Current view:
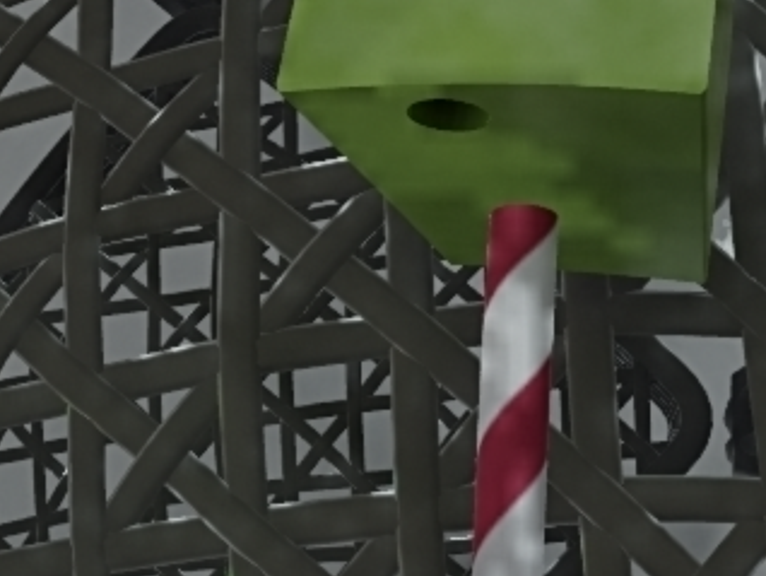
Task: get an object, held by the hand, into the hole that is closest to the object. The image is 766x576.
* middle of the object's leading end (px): (524, 216)
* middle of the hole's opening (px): (448, 115)
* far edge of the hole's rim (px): (448, 131)
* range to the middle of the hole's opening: 9.4 cm
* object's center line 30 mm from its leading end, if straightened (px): (487, 516)
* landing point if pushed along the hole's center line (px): (532, 155)

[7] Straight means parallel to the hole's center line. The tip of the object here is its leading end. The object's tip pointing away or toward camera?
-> away

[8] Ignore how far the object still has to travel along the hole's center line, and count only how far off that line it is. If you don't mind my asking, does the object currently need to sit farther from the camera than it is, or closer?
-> closer

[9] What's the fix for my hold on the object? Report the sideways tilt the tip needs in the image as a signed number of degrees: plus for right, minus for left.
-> 4°
